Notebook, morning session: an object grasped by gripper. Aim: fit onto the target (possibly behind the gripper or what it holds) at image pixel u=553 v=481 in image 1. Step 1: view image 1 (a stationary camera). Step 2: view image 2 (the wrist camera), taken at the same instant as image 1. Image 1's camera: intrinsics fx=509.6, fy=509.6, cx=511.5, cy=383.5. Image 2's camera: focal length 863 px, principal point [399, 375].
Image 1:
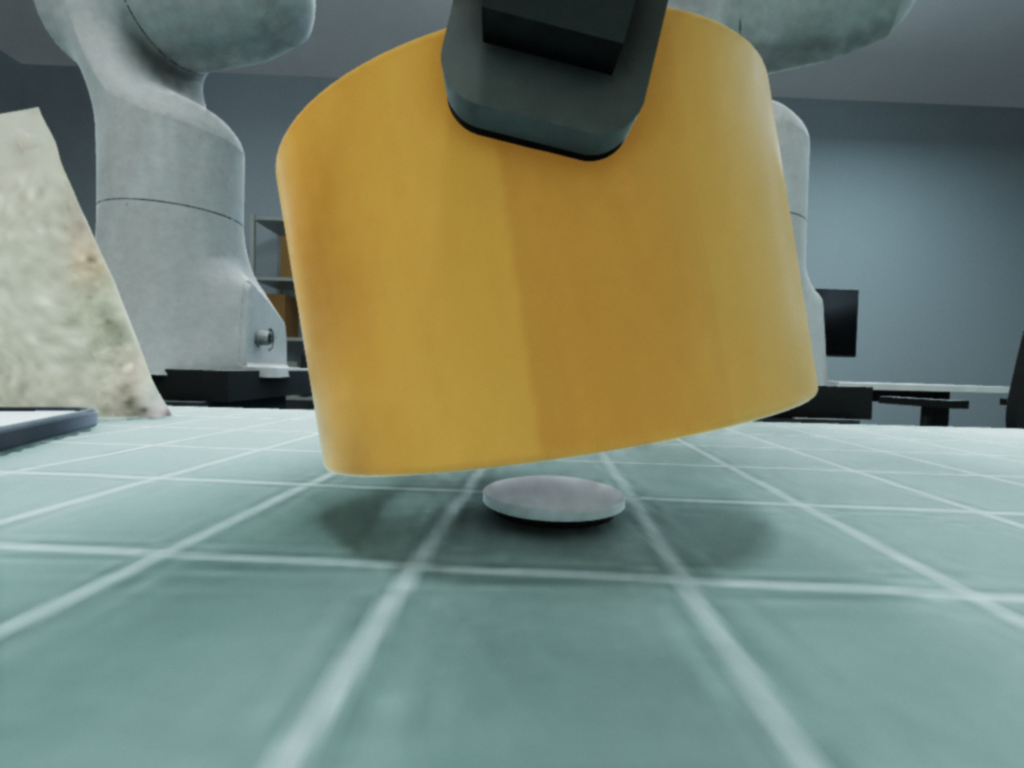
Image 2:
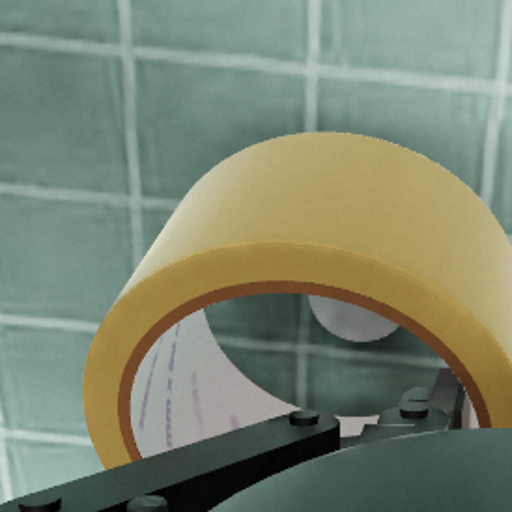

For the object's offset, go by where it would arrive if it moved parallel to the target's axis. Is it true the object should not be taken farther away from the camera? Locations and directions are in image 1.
Yes
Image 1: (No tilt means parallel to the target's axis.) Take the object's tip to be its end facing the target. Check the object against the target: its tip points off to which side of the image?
Right
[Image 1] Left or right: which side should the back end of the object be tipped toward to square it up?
Right
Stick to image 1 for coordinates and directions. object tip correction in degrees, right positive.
-11
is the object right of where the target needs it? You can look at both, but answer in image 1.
yes
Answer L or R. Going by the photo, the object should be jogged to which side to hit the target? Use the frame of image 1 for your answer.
L
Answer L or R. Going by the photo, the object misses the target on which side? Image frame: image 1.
R
